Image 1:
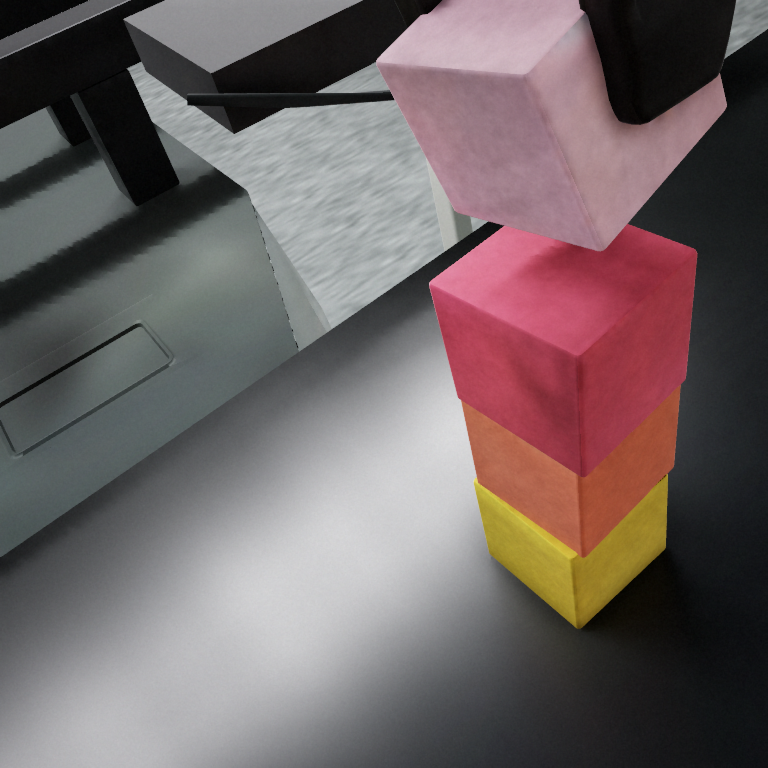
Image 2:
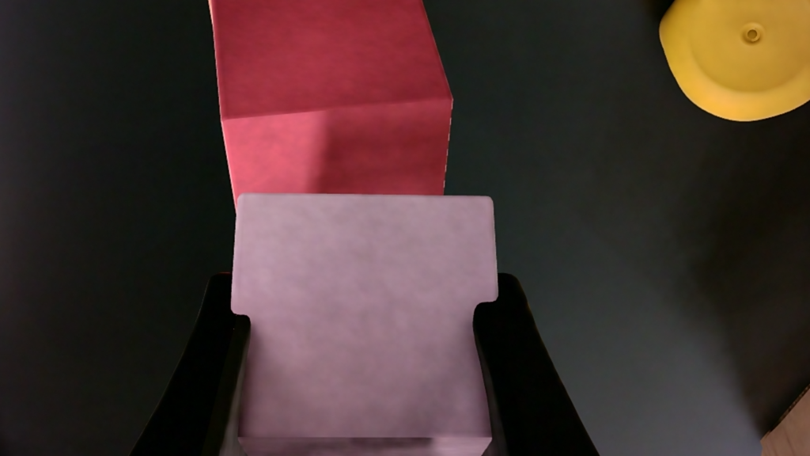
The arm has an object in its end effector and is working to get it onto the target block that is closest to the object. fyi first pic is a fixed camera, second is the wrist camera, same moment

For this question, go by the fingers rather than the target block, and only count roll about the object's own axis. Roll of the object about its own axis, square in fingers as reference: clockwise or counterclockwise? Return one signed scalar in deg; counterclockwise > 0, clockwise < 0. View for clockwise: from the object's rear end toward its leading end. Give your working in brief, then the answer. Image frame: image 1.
Across its leading end, its midline runs from [521, 233] to [642, 98]
Square in the fingers, that would run from [522, 233] to [640, 98]
So it's rolled about 1° clockwise
Answer: -1
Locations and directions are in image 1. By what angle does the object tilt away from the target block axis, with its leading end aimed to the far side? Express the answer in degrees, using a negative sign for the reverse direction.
5
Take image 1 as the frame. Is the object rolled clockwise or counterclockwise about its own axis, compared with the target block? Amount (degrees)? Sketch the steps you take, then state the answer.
Across its leading end, its midline runs from [521, 233] to [642, 98]
Matched to the target block, that would run from [521, 233] to [642, 98]
So it's rolled about 0°
Answer: 0 deg
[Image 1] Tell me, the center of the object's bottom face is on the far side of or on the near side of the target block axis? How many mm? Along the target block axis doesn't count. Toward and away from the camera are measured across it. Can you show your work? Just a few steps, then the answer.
Image 1: leading end at [583, 164], target block at [558, 265]
Image 2: leading end at [363, 242], target block at [341, 183]
Let g be the gap along the axis, d the offset away from image 1's camera, and s the offset to the right in image 1
s ≈ 5.4 mm
In image 1 it looks 17.2 mm out along the axis: 0.79 g + 0.62 d - 0.01 s = 17.2
In image 2 it looks 9.5 mm out along the axis: 0.77 g - 0.52 d - 0.38 s = 9.5
Solving: g = 18.2 mm, d = 4.7 mm
Answer: 4.7 mm to the far side
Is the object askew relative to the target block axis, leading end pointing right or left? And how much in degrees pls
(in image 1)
15 deg right
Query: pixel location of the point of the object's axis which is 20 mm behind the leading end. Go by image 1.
[544, 67]
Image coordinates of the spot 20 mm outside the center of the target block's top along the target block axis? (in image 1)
[551, 173]
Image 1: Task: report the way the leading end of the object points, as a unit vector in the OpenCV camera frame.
[0.47, 0.59, 0.66]
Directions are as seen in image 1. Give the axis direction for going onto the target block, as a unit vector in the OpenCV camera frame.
[0.21, 0.69, 0.69]
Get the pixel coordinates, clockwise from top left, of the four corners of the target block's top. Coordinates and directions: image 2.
[219, 120], [456, 96], [441, 234], [242, 257]
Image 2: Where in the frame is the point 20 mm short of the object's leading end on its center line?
[362, 370]
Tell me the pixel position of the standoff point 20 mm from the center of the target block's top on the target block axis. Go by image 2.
[358, 279]
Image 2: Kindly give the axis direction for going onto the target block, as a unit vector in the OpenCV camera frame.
[-0.17, -0.78, 0.60]
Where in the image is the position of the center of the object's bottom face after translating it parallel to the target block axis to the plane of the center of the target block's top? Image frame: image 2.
[346, 154]
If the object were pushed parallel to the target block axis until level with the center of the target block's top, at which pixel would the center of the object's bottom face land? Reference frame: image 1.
[587, 247]
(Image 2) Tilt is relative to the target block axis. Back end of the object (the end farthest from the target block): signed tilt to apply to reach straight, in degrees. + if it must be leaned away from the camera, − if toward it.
-13°
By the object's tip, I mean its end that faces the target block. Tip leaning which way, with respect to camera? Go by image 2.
Toward the camera.
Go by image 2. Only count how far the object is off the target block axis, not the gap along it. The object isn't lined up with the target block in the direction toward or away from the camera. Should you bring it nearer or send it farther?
Farther
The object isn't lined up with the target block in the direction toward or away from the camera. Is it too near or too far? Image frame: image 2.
Too near
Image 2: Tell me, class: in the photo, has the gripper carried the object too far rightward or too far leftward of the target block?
It has carried it too far rightward.
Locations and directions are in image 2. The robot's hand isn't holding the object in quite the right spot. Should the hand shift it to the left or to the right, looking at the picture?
It should shift it to the left.
